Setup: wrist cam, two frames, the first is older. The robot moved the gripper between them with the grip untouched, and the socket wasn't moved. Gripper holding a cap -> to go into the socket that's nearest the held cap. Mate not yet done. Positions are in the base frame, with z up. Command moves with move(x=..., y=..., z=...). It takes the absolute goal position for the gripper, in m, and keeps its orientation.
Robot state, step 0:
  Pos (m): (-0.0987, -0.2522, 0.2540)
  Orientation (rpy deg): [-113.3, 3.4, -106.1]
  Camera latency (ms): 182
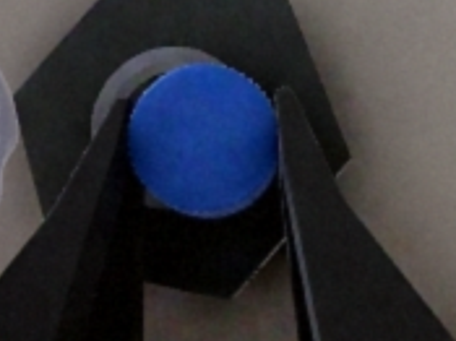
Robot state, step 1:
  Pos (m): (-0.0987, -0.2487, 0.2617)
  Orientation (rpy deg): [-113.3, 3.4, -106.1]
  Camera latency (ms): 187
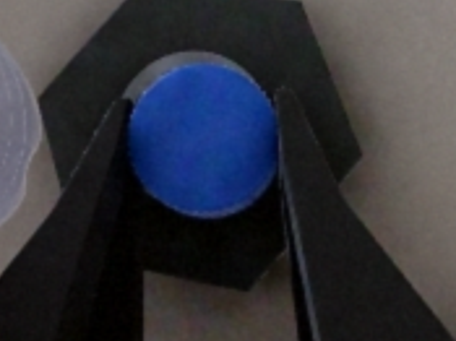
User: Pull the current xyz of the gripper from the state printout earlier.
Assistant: (-0.0987, -0.2487, 0.2617)
